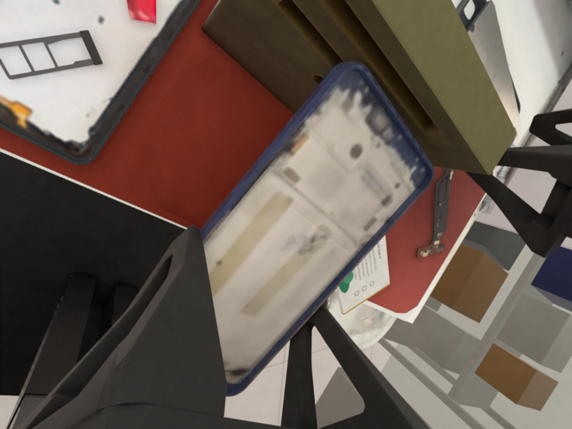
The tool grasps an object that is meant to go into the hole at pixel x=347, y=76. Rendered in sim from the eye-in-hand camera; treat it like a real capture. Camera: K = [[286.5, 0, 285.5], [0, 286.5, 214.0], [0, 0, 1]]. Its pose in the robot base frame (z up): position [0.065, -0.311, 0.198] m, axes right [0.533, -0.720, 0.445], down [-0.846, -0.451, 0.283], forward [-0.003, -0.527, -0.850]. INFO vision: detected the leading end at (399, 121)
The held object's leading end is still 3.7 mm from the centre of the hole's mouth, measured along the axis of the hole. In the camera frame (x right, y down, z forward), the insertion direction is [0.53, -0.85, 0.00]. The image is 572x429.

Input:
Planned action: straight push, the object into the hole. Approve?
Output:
Not yet. Tilt the object's rear end 9° to the right and 5° nearer to the camera, pivoting on its leading end. Move the object 29.7 mm to the left and 3.0 mm nearer to the camera. Then push it straight in.

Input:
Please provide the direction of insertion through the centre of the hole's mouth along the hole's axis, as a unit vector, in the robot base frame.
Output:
[1.00, 0.00, 0.00]

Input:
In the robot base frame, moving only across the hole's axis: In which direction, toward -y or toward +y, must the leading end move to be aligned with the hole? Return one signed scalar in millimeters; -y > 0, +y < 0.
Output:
-26.2

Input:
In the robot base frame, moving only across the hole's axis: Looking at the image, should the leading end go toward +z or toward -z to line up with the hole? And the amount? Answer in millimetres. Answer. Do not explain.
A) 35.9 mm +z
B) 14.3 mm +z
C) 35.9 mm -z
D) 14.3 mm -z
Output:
D
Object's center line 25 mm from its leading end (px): (361, 165)
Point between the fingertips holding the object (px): (254, 271)
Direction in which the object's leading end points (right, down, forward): [0.65, -0.76, -0.10]
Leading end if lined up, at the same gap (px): (343, 83)
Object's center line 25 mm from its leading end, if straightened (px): (369, 169)
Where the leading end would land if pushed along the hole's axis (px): (404, 114)
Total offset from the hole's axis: 29.8 mm
